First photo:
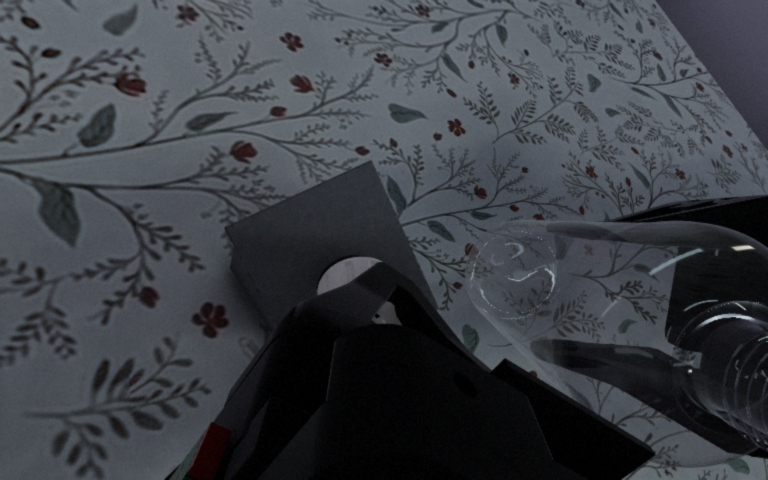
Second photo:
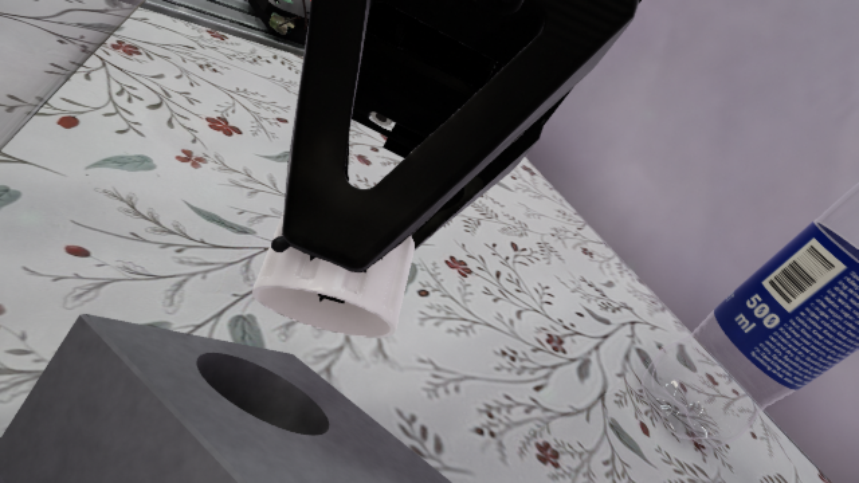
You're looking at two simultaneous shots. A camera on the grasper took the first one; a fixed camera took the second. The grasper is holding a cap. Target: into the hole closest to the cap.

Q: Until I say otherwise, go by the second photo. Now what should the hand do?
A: Swing the cap's rear end 14° to the right and 23° toward the viewer, pivoting on its leading end. Move the cap 2 mm to the left and 4 mm away from the viewer. Then slide it straight in.
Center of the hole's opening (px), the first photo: [353, 291]
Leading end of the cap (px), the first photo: [358, 290]
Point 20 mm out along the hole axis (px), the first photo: [358, 303]
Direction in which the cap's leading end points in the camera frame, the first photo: [-0.15, -0.52, 0.84]
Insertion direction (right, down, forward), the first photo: [-0.14, -0.09, 0.99]
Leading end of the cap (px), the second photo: [324, 313]
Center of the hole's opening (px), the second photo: [265, 391]
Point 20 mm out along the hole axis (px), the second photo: [318, 304]
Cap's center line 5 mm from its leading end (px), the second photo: [332, 289]
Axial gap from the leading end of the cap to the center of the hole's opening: 19 mm
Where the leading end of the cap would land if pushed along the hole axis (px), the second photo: [270, 402]
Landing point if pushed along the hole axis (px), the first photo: [354, 280]
